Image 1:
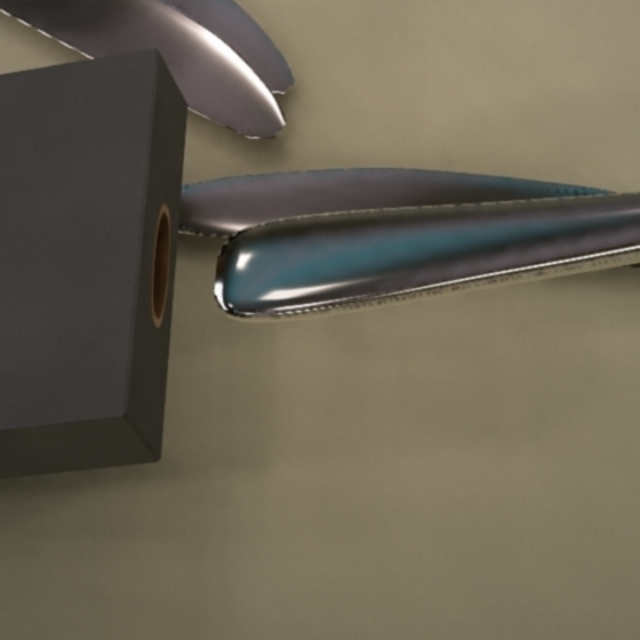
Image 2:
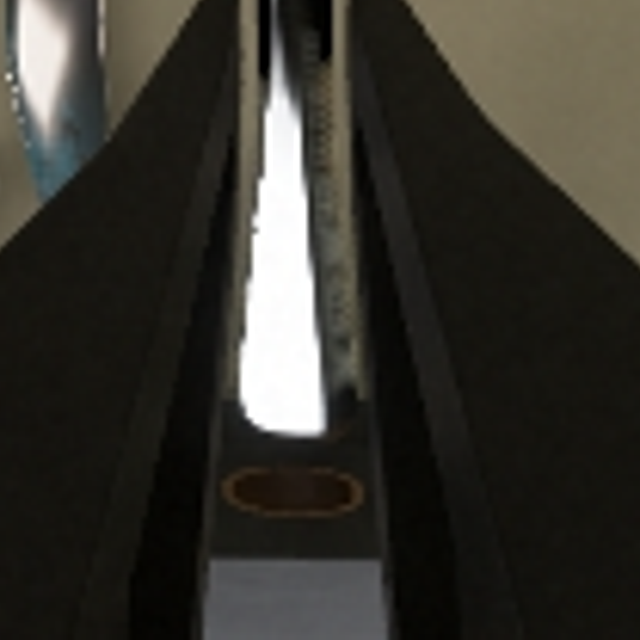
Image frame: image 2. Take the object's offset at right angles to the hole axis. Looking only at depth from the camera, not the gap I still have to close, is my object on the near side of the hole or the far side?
It's on the far side.
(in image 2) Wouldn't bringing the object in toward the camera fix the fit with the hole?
Yes
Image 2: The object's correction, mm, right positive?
-0.9 mm
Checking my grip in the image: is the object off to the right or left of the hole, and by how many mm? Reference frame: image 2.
Right, 0.9 mm
